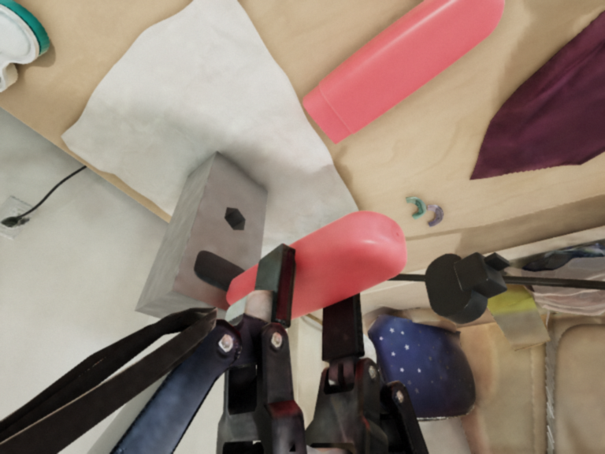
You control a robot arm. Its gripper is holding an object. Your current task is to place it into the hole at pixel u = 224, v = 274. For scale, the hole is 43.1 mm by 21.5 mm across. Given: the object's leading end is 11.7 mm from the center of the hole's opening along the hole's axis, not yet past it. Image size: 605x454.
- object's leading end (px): (257, 301)
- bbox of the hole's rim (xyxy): [194, 250, 249, 296]
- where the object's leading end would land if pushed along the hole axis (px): (244, 306)
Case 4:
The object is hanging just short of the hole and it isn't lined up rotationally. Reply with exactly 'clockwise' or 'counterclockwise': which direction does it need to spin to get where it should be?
counterclockwise
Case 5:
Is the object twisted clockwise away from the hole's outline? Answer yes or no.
Yes
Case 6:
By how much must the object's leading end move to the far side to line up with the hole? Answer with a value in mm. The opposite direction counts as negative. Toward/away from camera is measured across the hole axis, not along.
-5.9
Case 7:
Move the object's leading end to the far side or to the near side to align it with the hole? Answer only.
near side
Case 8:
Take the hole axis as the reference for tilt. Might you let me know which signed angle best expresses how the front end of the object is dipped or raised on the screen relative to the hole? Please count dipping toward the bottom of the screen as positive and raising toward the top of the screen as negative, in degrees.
+4°
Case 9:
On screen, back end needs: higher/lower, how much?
Lower, 4°
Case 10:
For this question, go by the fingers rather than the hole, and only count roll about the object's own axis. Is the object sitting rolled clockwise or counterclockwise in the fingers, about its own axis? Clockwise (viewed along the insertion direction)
clockwise
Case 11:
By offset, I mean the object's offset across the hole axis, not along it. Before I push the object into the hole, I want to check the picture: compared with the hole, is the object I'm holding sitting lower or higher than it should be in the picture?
lower
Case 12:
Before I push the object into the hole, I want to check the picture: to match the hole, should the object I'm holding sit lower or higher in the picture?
higher
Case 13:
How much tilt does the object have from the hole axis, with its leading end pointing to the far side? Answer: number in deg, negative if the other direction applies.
12
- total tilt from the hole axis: 12°
